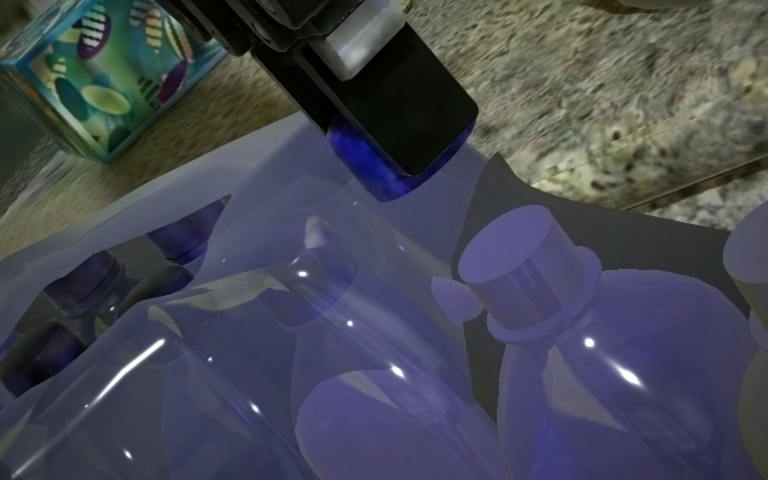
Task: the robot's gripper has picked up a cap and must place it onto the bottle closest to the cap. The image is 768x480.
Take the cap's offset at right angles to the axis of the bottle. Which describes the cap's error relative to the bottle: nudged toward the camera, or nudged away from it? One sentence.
It's nudged away from the camera.
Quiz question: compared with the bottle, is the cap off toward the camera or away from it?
Away from it
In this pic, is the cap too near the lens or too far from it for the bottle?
Too far
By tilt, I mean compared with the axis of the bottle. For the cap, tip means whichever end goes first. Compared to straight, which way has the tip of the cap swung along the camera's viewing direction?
Toward the camera
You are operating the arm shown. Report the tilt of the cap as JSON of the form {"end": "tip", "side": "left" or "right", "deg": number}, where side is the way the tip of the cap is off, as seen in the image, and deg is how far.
{"end": "tip", "side": "right", "deg": 4}
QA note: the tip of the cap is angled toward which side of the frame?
Right
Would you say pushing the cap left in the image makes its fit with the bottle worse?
Yes
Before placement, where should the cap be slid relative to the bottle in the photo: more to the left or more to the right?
It should be slid more to the right.
